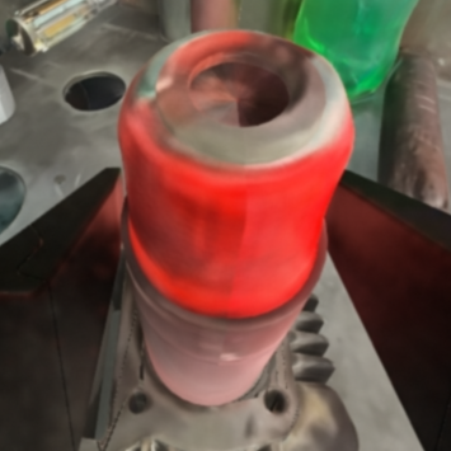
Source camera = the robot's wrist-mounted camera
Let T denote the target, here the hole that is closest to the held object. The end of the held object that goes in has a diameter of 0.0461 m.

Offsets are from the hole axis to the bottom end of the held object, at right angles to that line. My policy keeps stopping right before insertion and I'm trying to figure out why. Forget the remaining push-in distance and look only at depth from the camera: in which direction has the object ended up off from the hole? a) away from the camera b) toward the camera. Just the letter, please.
b
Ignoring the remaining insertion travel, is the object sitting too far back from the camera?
No.
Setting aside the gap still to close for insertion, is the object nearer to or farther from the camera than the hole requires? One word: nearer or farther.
nearer
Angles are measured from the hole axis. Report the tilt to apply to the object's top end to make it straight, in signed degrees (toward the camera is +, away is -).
-6°
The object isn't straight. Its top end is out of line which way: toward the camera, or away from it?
toward
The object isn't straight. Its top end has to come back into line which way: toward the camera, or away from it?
away
